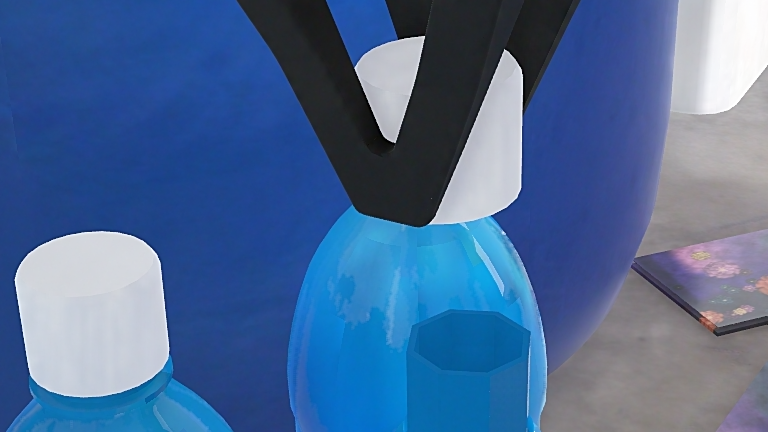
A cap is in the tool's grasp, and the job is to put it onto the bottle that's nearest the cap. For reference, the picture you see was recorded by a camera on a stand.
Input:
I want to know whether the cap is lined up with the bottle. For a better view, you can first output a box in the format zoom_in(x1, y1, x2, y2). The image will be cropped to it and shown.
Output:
zoom_in(290, 110, 610, 430)
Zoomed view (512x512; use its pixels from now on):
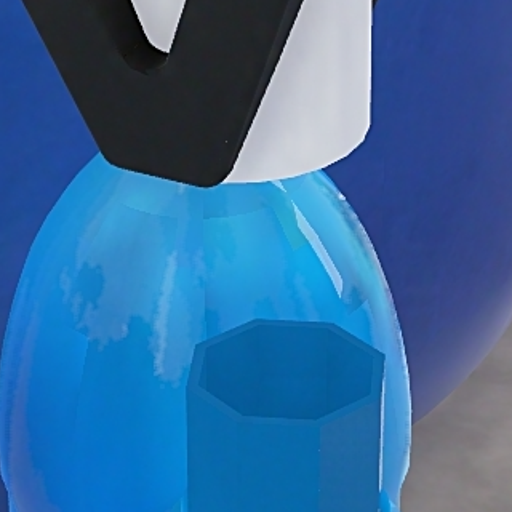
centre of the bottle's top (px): (286, 370)
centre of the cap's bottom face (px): (236, 119)
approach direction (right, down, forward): [0.02, 0.89, 0.46]
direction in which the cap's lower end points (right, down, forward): [0.03, 0.88, 0.47]
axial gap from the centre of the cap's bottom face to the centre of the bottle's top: 34.1 mm
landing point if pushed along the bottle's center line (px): (237, 368)
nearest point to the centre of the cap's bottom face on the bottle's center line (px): (288, 121)
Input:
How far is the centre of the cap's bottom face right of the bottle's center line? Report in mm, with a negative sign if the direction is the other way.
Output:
-6.0
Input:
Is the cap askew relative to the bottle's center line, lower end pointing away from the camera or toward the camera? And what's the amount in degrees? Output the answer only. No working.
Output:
away, 1°
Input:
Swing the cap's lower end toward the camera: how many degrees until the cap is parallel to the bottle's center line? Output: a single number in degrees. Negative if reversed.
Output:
+1
